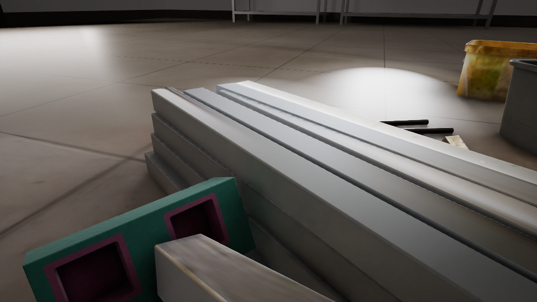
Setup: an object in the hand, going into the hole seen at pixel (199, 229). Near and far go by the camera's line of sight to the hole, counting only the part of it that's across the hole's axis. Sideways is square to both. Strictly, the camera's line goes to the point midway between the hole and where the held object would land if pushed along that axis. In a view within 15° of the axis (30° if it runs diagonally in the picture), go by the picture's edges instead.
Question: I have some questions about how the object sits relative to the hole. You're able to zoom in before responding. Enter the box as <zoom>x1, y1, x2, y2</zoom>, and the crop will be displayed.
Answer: <zoom>70, 122, 250, 302</zoom>
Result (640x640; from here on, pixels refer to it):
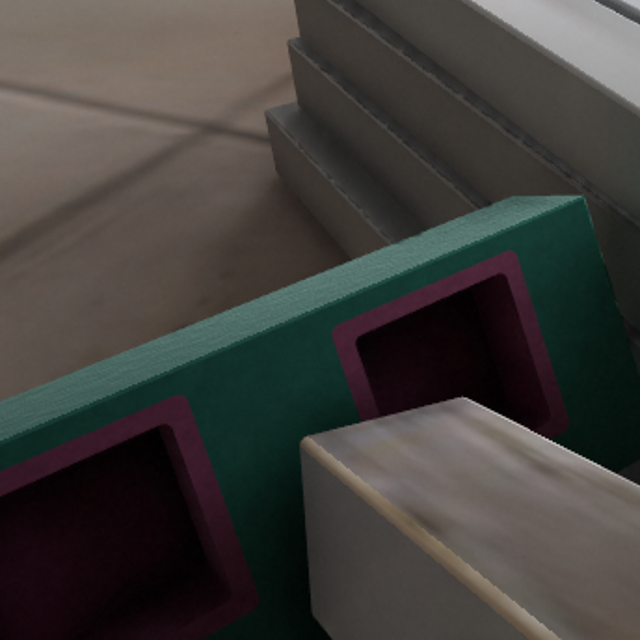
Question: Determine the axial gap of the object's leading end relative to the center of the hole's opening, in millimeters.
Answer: 8 mm
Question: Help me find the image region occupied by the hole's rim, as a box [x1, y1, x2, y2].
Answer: [353, 270, 552, 500]
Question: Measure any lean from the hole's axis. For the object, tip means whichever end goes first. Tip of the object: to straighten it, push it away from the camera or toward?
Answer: Away
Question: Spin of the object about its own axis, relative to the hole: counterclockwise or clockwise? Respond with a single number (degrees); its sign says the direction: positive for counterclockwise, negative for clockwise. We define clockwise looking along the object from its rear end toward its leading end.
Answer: -13
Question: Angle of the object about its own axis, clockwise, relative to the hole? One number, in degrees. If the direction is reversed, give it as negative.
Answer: 13
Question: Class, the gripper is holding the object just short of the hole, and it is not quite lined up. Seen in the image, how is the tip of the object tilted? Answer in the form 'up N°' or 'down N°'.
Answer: up 3°
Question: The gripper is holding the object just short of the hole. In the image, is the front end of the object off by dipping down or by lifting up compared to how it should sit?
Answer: up
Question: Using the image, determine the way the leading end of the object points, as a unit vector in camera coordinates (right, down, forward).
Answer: [-0.61, 0.01, 0.79]
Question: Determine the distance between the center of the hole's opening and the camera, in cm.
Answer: 15.8 cm
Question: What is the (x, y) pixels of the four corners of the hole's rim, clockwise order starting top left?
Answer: (353, 338), (504, 270), (552, 419), (408, 500)
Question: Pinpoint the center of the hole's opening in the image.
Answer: (458, 381)
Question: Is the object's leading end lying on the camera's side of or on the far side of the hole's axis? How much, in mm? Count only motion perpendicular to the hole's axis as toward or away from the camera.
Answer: camera's side, 4 mm
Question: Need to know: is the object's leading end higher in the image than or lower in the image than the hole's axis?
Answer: lower
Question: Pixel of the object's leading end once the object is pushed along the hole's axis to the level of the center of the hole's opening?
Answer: (373, 489)
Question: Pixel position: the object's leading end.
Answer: (393, 502)
